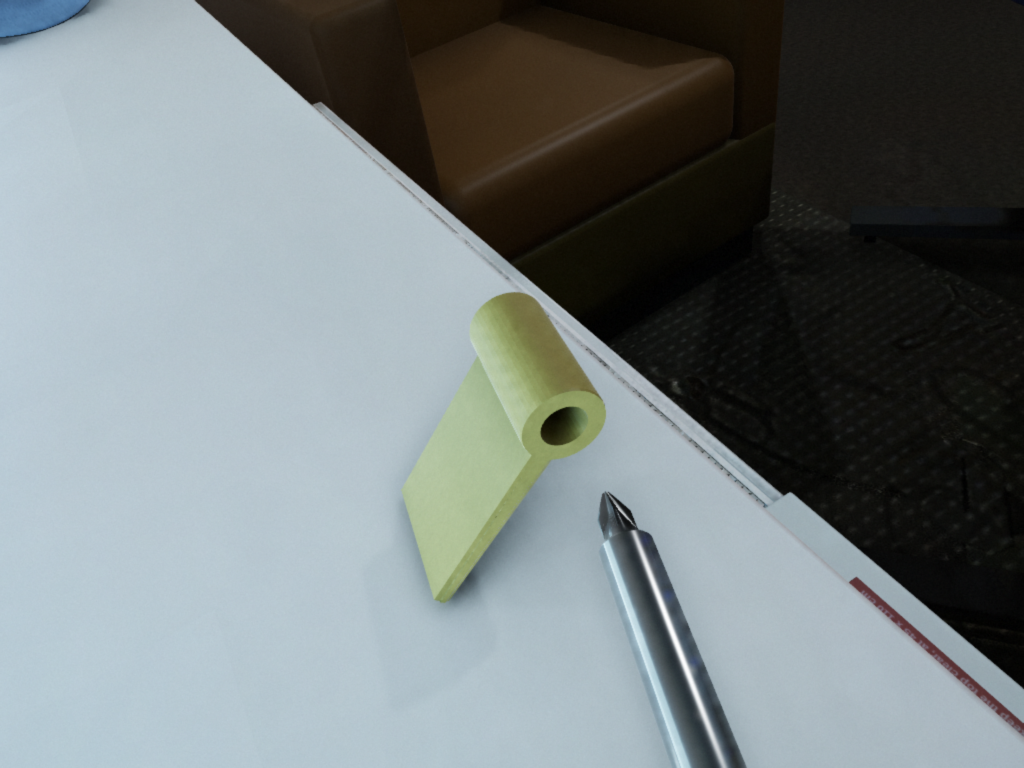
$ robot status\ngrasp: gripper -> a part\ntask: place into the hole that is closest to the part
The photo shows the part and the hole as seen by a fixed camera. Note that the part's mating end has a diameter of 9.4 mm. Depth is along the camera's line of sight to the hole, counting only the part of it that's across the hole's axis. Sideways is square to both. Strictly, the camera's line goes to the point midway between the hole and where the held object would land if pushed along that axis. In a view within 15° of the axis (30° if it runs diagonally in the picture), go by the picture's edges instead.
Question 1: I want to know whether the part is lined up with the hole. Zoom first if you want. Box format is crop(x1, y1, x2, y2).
crop(450, 350, 780, 680)
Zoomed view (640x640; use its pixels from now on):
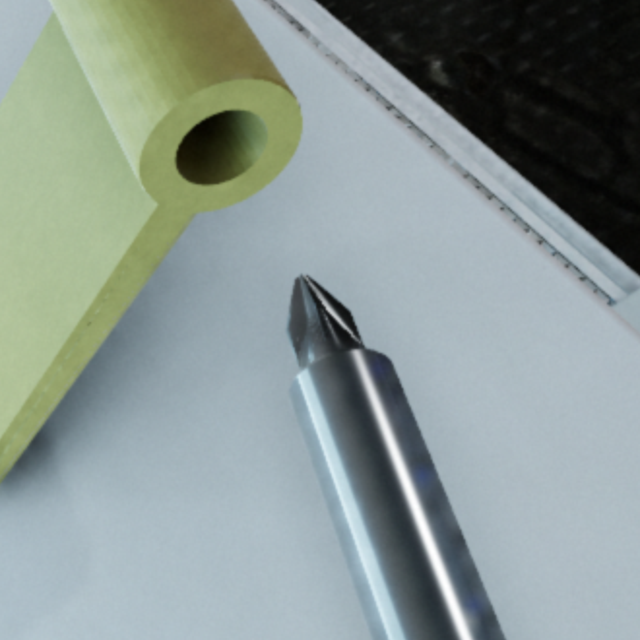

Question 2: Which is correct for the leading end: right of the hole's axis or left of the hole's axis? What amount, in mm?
0 mm

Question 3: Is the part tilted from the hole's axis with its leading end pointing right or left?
Right

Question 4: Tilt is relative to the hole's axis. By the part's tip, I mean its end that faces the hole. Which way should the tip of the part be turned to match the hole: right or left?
Left

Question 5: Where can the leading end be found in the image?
(301, 276)

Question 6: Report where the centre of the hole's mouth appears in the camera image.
(221, 148)

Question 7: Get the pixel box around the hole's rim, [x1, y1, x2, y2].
[175, 109, 267, 185]

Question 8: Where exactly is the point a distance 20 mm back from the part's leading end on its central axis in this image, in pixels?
(373, 468)

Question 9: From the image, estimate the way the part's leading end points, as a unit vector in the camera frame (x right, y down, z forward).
[-0.21, -0.68, 0.70]

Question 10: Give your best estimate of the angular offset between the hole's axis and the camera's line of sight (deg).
48

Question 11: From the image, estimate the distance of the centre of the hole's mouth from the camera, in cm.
14.7 cm

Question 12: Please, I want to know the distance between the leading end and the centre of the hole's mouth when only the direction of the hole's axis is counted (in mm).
19

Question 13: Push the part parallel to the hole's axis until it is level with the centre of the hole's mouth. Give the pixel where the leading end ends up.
(223, 141)

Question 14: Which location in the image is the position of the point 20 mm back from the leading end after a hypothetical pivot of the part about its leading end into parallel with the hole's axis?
(402, 453)
